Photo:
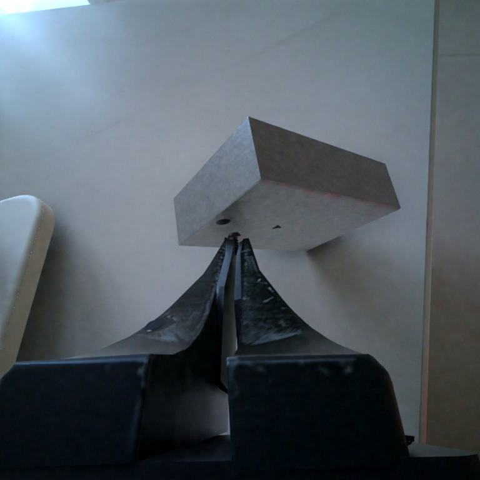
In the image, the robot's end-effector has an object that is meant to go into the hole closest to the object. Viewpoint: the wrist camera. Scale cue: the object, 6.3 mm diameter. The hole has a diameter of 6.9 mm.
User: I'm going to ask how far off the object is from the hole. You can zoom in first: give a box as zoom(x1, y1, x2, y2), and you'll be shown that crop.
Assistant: zoom(180, 190, 280, 290)
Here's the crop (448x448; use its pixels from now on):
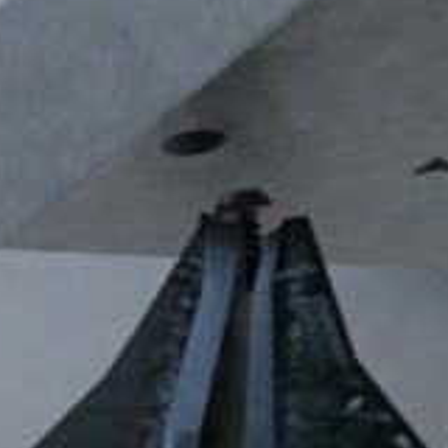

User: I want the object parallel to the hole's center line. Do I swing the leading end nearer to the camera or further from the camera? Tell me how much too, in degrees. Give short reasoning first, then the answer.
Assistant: If it were straight, the object would be seen about 71° from end-on
It's seen about 83° from end-on
Its back end leans 83 - 71 = 12° further from the camera, so its leading end points nearer to the camera
So: Further, 12 degrees

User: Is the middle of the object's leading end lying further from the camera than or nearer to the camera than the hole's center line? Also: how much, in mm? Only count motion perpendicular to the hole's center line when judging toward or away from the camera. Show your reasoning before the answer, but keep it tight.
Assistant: Leading end at (240, 192), hole at (193, 143)
Gap along the axis ≈ 3.4 mm
Pushed straight in, it lands at (235, 163)
Its miss has a component of 26.6 px further from the camera
Scale that way ≈ 3.44 px/mm
Offset = 26.6 / 3.44 = 7.7 mm
So: Further, 7.7 mm

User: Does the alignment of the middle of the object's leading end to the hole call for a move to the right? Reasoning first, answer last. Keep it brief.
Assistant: Leading end at (240, 192), hole at (193, 143)
Gap along the axis ≈ 3.4 mm
Pushed straight in, it lands at (235, 163)
Its miss has a component of 37.6 px to the right
Scale that way ≈ 9.49 px/mm
Offset = 37.6 / 9.49 = 4.0 mm
So: No
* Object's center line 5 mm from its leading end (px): (248, 237)
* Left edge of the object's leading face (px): (211, 197)
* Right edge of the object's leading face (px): (268, 187)
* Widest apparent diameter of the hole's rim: 68 px
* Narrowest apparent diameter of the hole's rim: 25 px
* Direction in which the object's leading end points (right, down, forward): [-0.18, -0.98, 0.10]
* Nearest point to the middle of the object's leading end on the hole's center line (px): (198, 173)
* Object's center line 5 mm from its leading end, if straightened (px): (247, 236)
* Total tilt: 12 degrees
